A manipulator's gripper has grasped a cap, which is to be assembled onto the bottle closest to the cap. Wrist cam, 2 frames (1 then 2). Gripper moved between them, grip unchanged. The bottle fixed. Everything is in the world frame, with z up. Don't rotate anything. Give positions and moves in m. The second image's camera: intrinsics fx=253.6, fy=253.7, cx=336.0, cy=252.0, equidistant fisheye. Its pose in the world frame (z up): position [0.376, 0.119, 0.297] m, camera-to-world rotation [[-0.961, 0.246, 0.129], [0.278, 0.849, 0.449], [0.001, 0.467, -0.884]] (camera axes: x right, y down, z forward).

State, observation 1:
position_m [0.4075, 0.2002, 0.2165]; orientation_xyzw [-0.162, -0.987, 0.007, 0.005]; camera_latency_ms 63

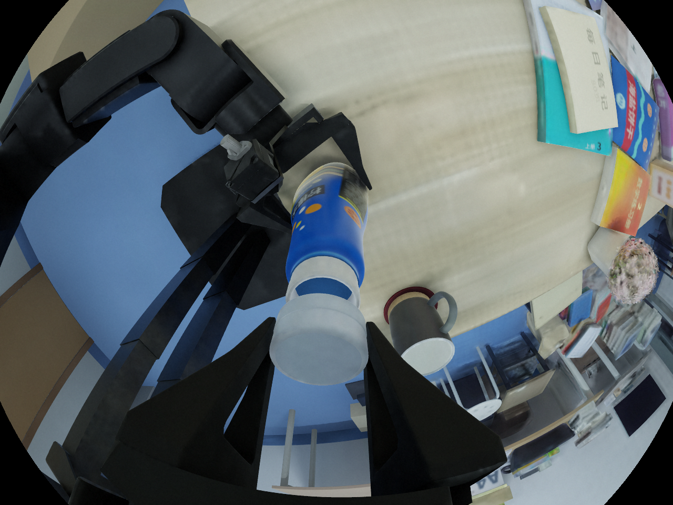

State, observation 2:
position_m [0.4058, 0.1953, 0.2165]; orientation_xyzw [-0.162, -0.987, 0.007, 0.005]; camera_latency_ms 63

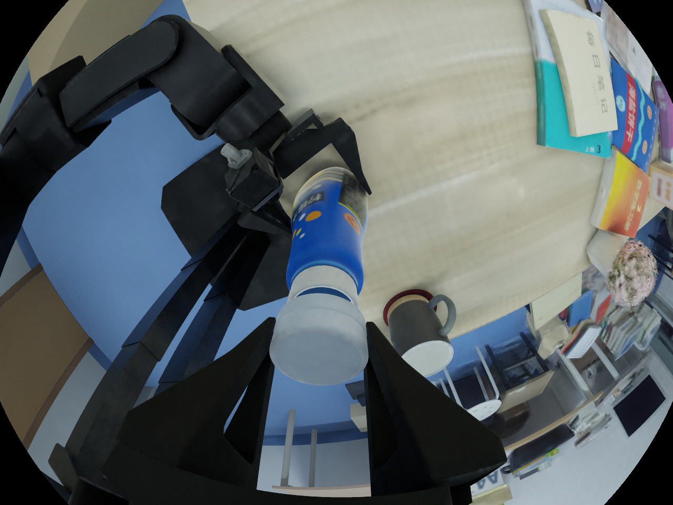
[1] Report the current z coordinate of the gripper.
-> 0.2165 m
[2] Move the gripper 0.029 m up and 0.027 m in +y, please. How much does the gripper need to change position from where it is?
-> [0.0000, 0.0270, 0.0290]
